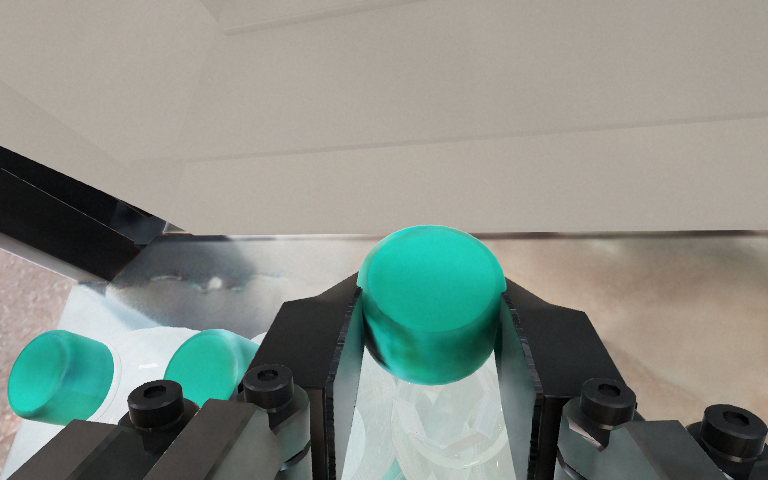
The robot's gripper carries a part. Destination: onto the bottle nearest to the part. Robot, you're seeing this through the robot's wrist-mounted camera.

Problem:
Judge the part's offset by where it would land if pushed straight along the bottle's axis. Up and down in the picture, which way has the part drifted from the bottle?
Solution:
Up
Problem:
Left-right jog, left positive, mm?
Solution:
3.8 mm
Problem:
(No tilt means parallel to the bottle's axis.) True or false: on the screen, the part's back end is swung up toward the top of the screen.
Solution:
True
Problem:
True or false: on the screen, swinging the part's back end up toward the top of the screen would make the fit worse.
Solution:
True
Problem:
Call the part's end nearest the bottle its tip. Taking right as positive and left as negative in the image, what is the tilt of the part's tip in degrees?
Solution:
-19°
